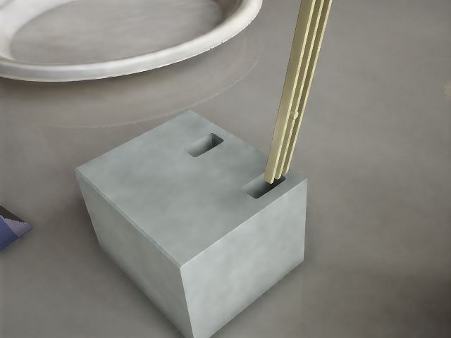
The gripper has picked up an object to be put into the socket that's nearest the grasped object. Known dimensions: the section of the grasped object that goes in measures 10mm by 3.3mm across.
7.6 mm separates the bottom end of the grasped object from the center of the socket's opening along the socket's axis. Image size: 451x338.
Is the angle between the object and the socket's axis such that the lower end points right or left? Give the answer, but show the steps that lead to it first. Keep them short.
Lower end at (275, 176)
30 mm back along its center line: (297, 89)
If it were straight, that would be at (274, 92)
The difference has a component of 22.8 px right
At about 3.71 px/mm, that's 22.8 / 3.71 = 6.1 mm
Its upper end leans asin(6.1 / 30) = 12° that way, so its lower end points left
So: Left
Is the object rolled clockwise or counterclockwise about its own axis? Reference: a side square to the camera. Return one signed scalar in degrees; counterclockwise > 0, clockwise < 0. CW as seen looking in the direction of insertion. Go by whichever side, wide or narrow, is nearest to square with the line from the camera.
-27
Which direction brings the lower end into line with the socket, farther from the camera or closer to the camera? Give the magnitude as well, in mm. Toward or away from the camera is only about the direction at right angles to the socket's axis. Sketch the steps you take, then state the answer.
Lower end at (275, 176), socket at (263, 183)
Gap along the axis ≈ 7.6 mm
Pushed straight in, it lands at (275, 195)
Its miss has a component of 11.7 px closer to the camera
Scale that way ≈ 2.06 px/mm
Offset = 11.7 / 2.06 = 5.7 mm
So: 5.7 mm farther
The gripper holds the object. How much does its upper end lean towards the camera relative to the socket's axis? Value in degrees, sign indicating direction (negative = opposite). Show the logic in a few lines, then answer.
If it were straight, the object would be seen about 50° from end-on
It's seen about 56° from end-on
Its upper end leans 56 - 50 = 6° farther from the camera, so its lower end points closer to the camera
So: -6
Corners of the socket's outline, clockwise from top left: (239, 188), (270, 168), (287, 178), (256, 200)
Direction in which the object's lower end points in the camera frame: [-0.14, 0.81, 0.57]
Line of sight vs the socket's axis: 49 degrees
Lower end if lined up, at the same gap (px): (263, 165)
